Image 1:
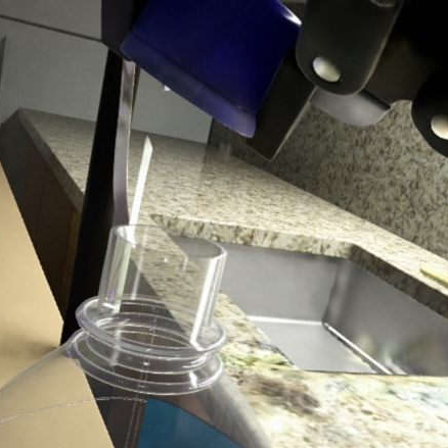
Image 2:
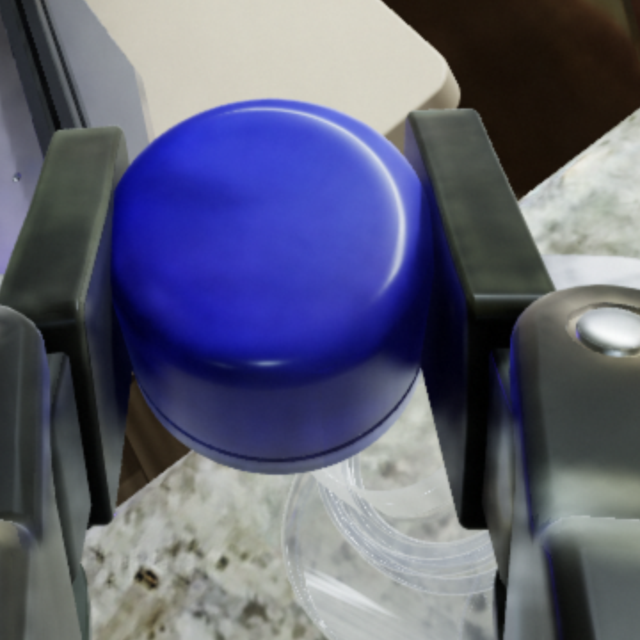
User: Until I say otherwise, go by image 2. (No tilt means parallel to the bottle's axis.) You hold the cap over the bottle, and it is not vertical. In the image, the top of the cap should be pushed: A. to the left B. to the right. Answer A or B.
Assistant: A

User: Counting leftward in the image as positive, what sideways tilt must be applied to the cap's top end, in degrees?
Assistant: 21°

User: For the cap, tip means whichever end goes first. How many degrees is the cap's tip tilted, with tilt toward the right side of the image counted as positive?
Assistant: -21°

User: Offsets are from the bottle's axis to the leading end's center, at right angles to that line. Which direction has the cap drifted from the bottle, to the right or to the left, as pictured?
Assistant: It has drifted to the left.

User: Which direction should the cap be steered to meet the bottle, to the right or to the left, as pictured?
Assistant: It should be steered to the right.

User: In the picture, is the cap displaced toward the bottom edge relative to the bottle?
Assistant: Yes
